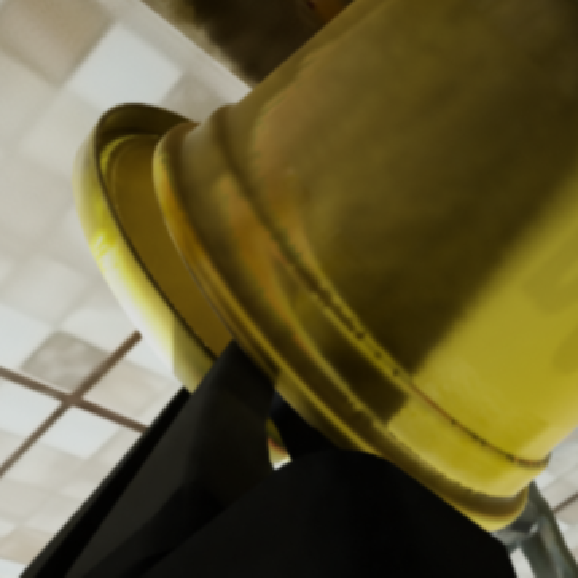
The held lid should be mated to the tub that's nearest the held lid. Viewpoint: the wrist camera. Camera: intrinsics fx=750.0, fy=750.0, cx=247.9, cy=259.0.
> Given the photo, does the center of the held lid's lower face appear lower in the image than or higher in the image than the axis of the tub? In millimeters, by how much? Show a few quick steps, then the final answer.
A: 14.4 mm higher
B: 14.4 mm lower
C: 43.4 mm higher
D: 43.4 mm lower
Leading end at (290, 275), tub at (342, 308)
Gap along the axis ≈ 6.2 mm
Pushed straight on, it lands at (308, 258)
Its miss has a component of 60.7 px up in the image
Scale that way ≈ 4.22 px/mm
Offset = 60.7 / 4.22 = 14.4 mm
Answer: A
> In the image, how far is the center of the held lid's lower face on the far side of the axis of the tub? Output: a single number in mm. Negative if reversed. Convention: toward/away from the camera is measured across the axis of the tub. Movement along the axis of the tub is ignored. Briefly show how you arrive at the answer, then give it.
Leading end at (290, 275), tub at (342, 308)
Gap along the axis ≈ 6.2 mm
Pushed straight on, it lands at (308, 258)
Its miss has a component of 8.5 px farther from the camera
Scale that way ≈ 1.25 px/mm
Offset = 8.5 / 1.25 = 6.8 mm
Answer: 6.8
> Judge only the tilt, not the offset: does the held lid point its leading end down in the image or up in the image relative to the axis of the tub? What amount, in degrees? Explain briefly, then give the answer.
Leading end at (290, 275)
10 mm back along its center line: (262, 300)
If it were straight, that would be at (262, 301)
The difference has a component of 0.5 px up in the image
At about 3.99 px/mm, that's 0.5 / 3.99 = 0.1 mm
Its tail end leans asin(0.1 / 10) = 1° that way, so its leading end points down in the image
Answer: down, 1°
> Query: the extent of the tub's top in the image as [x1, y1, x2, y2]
[150, 134, 512, 533]
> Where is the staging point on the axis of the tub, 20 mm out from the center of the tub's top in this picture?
(283, 361)
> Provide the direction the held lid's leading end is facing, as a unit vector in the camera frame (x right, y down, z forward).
[0.68, -0.64, -0.35]
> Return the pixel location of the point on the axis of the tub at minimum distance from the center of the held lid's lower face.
(323, 325)
